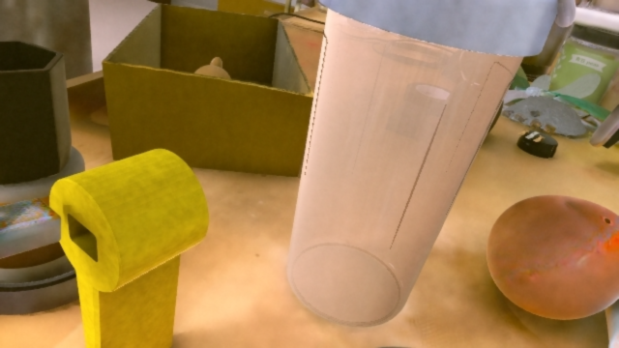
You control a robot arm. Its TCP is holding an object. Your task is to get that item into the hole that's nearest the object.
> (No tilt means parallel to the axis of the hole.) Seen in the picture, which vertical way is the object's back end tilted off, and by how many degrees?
Up, 7°
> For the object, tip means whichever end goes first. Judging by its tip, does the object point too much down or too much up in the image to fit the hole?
down
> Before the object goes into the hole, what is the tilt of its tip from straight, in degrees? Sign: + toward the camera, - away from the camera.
-2°
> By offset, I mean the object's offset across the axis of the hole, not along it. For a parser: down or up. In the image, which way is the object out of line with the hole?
up
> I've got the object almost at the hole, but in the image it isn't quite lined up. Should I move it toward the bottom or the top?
bottom
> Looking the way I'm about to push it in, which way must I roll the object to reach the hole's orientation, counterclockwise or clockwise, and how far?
Clockwise, 4°.
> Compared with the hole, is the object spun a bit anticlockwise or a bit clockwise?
anticlockwise
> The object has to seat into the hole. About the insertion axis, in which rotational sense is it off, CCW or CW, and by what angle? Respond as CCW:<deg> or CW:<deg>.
CCW:4
